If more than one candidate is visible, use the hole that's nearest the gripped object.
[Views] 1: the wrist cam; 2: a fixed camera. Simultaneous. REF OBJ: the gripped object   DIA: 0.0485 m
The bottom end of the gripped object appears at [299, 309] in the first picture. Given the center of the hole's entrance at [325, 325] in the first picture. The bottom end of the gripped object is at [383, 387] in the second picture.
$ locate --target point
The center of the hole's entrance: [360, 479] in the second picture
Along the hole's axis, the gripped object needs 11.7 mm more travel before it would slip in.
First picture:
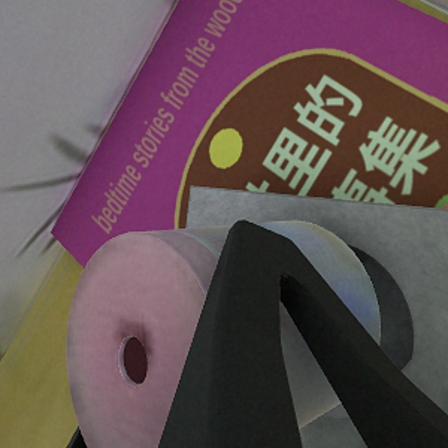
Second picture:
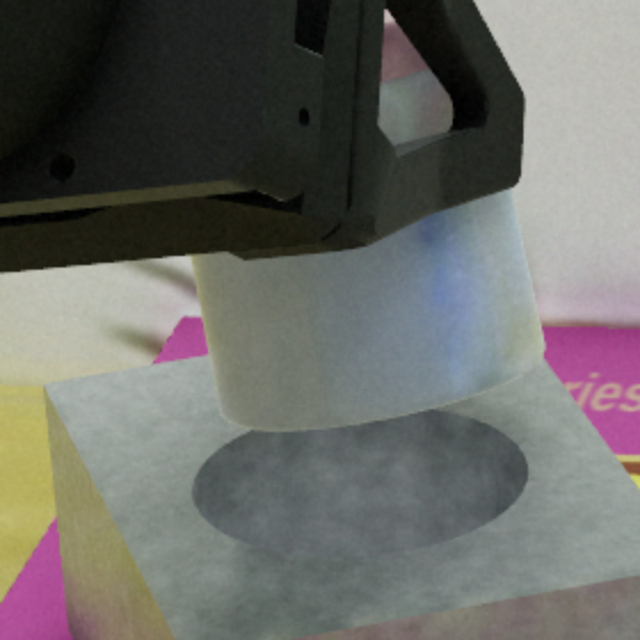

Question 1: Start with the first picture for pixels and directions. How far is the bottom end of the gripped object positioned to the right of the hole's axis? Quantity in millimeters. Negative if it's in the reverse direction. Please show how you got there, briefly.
Leading end at [299, 309], hole at [325, 325]
Gap along the axis ≈ 11.7 mm
Pushed straight in, it lands at [311, 302]
Its miss has a component of 13.2 px left
Scale that way ≈ 3.3 px/mm
Offset = 13.2 / 3.3 = 4.0 mm
=> -4.0

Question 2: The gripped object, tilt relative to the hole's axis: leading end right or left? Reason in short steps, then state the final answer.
Leading end at [299, 309]
50 mm back along its center line: [154, 354]
If it were straight, that would be at [211, 355]
The difference has a component of 62.6 px left
At about 4.66 px/mm, that's 62.6 / 4.66 = 13.4 mm
Its back end leans asin(13.4 / 50) = 16° that way, so its leading end points right
=> Right

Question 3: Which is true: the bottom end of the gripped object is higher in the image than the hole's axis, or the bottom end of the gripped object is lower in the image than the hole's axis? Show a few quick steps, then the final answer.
Leading end at [299, 309], hole at [325, 325]
Gap along the axis ≈ 11.7 mm
Pushed straight in, it lands at [311, 302]
Its miss has a component of 21.9 px toward the top of the picture
Scale that way ≈ 3.54 px/mm
Offset = 21.9 / 3.54 = 6.2 mm
=> Higher

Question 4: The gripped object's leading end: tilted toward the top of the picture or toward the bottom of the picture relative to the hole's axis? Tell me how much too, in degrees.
Up, 2 degrees
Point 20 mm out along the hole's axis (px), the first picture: [304, 341]
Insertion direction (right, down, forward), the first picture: [0.40, 0.15, 0.90]
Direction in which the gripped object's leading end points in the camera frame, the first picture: [0.63, 0.09, 0.77]
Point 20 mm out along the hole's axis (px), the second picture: [350, 355]
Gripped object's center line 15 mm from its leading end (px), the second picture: [363, 289]
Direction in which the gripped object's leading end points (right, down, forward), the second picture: [0.20, 0.96, 0.17]
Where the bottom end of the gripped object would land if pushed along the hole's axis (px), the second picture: [389, 459]
